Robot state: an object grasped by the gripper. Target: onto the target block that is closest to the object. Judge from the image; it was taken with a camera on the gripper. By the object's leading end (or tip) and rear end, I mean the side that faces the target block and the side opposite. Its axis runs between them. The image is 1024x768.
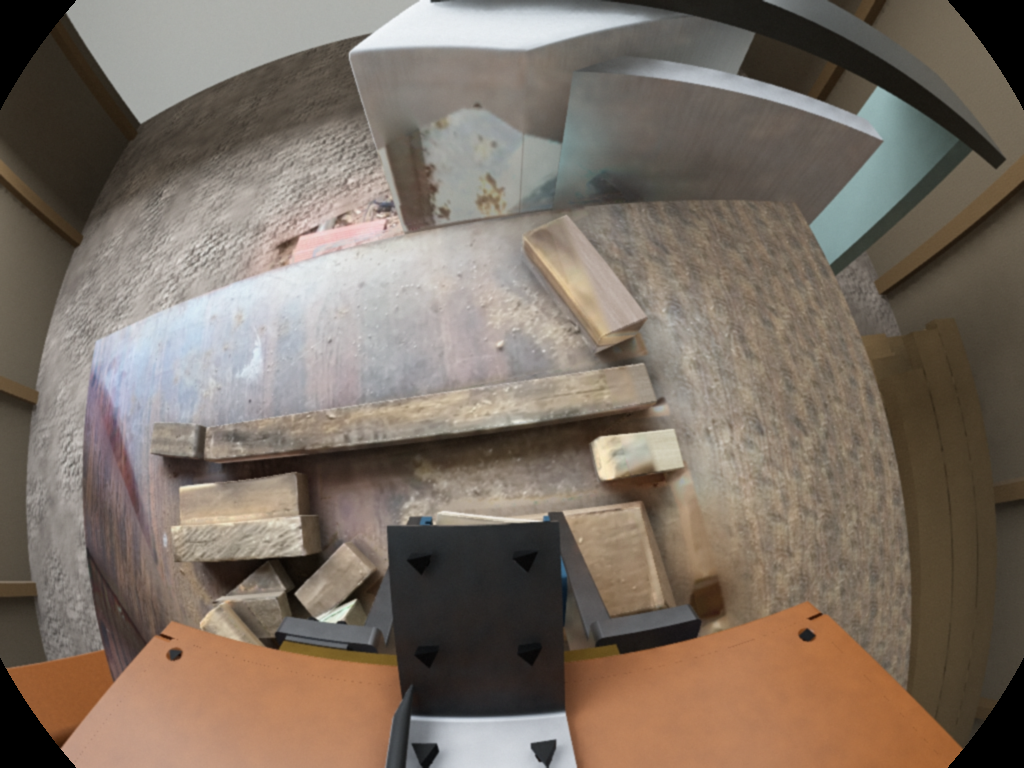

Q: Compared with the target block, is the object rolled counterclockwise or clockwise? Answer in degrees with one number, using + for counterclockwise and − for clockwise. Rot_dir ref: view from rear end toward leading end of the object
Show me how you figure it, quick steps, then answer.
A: Across its leading end, its midline runs from (439, 538) to (541, 548)
Matched to the target block, that would run from (439, 547) to (541, 539)
So it's rolled about 11° clockwise
Final answer: -11

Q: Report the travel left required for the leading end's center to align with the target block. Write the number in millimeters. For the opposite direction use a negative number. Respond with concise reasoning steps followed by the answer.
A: Leading end at (490, 544), target block at (539, 578)
Gap along the axis ≈ 16.5 mm
Pushed straight on, it lands at (491, 540)
Its miss has a component of 48.1 px left
Scale that way ≈ 2.15 px/mm
Offset = 48.1 / 2.15 = 22.4 mm
Final answer: -22.4

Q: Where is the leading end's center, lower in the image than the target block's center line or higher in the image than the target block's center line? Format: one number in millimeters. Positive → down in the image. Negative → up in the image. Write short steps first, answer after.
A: Leading end at (490, 544), target block at (539, 578)
Gap along the axis ≈ 16.5 mm
Pushed straight on, it lands at (491, 540)
Its miss has a component of 38.1 px up in the image
Scale that way ≈ 2.06 px/mm
Offset = 38.1 / 2.06 = 18.5 mm
Final answer: -18.5
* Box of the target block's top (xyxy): [408, 507, 666, 641]
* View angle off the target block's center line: 12°
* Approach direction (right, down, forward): [-0.02, 0.29, 0.96]
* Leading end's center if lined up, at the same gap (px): (542, 585)
